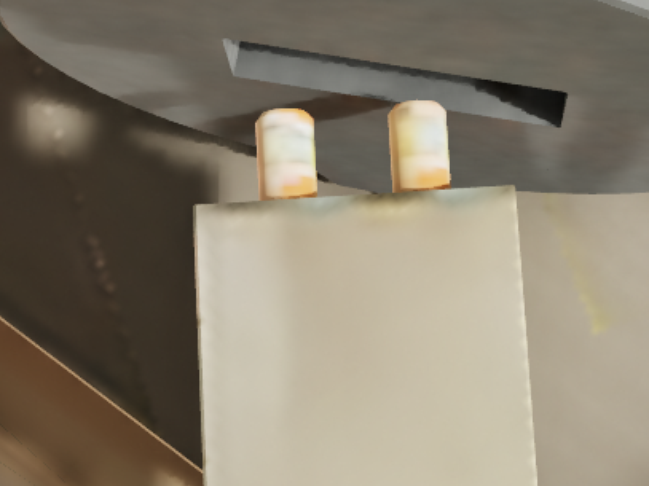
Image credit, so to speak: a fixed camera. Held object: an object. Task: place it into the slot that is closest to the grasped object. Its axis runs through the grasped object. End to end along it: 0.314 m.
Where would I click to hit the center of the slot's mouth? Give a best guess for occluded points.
(395, 84)
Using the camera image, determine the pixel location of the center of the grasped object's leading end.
(350, 110)
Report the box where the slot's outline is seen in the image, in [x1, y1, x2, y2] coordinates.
[221, 38, 568, 127]
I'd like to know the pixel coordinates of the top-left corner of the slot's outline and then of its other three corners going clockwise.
(221, 38), (568, 92), (560, 127), (233, 76)
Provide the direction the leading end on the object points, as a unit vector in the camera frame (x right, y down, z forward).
[-0.06, -0.97, 0.24]
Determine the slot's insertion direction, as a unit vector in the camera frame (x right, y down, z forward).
[0.16, -0.96, 0.25]
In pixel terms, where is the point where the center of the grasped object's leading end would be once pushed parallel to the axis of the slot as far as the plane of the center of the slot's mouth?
(355, 78)
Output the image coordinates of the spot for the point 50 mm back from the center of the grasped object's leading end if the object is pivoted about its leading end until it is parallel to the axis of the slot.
(290, 446)
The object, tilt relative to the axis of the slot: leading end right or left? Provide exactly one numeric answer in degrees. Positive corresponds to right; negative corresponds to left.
-13
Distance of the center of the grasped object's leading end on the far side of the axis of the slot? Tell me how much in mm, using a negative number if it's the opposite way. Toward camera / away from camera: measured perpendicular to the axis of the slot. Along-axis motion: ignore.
1
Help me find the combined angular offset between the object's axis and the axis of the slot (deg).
13 degrees
